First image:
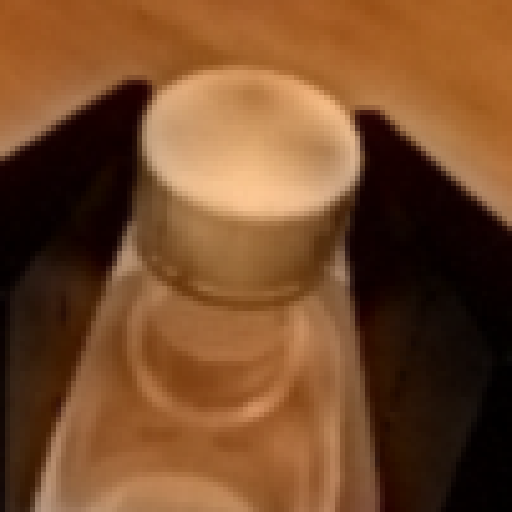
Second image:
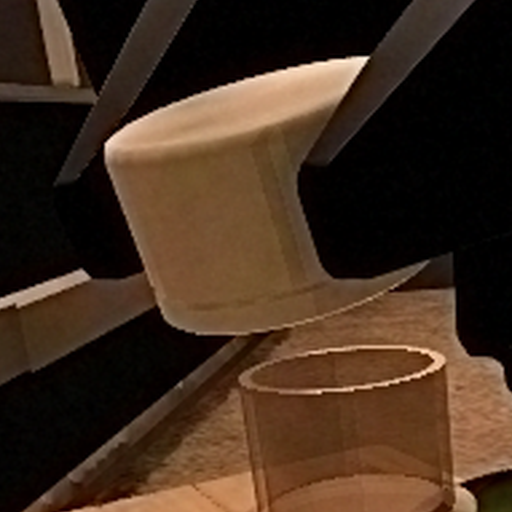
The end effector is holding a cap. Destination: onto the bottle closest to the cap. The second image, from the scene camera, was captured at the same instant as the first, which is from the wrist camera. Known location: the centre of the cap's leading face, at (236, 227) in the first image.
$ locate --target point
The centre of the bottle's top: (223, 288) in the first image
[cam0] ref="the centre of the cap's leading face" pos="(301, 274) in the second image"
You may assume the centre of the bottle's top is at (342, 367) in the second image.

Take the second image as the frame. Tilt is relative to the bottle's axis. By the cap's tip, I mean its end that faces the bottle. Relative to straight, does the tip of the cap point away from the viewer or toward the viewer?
away
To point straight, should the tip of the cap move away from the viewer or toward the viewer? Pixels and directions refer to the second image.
toward
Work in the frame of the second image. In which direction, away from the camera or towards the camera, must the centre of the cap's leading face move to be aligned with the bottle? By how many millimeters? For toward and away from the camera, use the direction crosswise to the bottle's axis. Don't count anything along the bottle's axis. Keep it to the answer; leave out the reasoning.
away, 3.0 mm
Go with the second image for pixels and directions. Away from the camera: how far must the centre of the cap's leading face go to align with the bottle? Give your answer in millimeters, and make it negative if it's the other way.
3.0
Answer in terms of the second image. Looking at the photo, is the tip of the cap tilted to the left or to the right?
To the right.
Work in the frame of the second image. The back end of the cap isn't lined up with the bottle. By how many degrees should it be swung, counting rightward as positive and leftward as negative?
+10°
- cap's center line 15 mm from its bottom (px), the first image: (248, 155)
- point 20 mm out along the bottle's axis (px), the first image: (233, 225)
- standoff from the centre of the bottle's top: 11.5 mm
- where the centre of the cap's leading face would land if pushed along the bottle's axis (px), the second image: (313, 375)
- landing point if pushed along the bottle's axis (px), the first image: (229, 262)
